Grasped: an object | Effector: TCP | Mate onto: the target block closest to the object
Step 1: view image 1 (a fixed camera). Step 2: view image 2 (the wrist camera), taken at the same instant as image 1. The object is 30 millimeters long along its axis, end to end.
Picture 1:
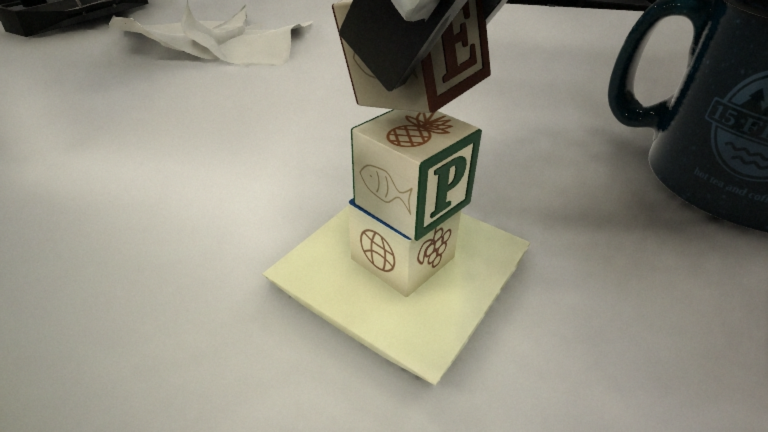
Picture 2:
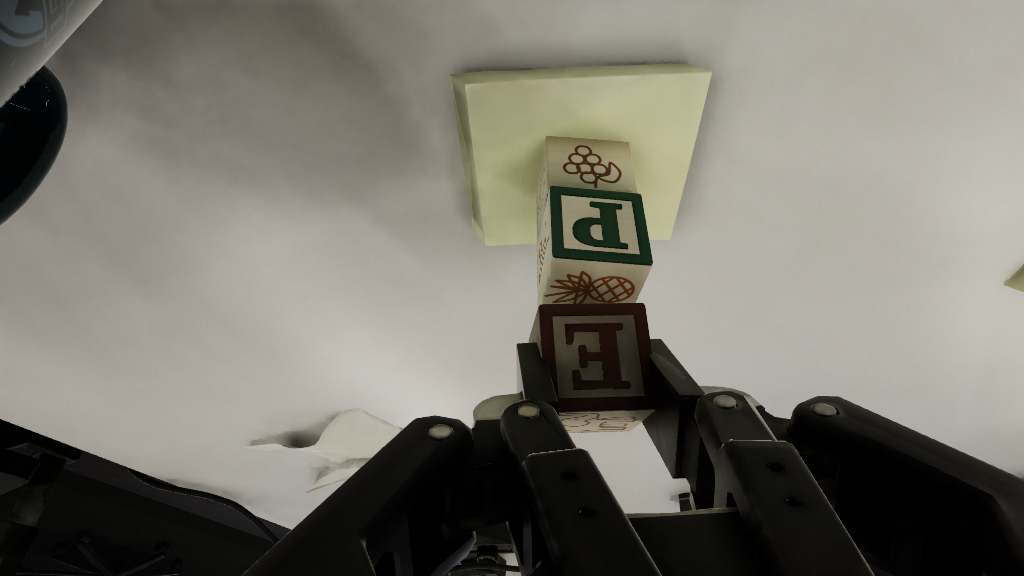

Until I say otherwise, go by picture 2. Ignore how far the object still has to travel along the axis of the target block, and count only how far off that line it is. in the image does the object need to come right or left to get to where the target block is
right
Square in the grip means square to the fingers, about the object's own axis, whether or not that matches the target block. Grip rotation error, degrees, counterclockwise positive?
-2°
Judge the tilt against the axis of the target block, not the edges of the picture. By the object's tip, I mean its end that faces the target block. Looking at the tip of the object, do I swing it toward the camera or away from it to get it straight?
Away
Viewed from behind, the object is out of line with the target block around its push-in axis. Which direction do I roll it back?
Clockwise
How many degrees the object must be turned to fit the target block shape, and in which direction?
2° clockwise
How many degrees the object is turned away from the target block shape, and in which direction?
2° counterclockwise
